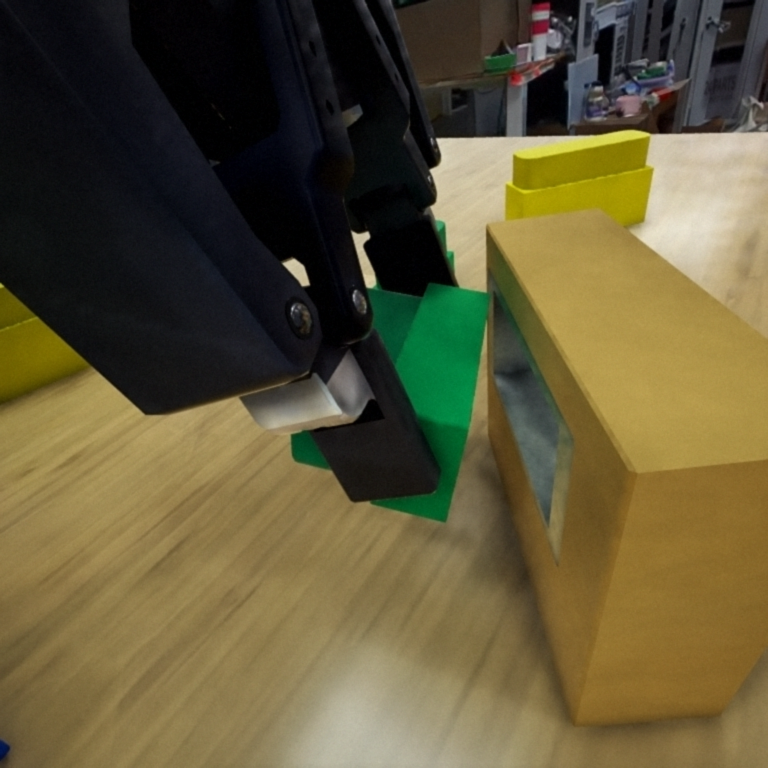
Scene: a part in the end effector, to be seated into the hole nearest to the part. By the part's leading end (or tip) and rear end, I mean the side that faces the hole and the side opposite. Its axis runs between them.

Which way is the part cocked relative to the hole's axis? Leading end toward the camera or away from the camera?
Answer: Toward
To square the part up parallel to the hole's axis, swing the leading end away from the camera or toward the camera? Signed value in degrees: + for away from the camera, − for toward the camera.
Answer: 4
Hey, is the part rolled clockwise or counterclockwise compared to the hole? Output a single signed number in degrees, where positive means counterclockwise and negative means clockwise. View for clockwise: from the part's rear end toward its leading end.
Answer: 0
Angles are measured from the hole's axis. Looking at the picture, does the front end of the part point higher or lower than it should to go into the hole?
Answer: lower
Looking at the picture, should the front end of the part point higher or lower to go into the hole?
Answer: higher
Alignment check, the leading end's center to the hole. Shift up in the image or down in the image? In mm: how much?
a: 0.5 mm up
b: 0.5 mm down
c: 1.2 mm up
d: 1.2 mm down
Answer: d
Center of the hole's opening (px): (517, 394)
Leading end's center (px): (470, 394)
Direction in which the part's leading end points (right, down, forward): [0.97, 0.20, -0.15]
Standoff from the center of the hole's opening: 12.6 mm
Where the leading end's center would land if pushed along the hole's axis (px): (518, 389)
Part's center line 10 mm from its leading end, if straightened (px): (433, 399)
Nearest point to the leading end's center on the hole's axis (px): (470, 399)
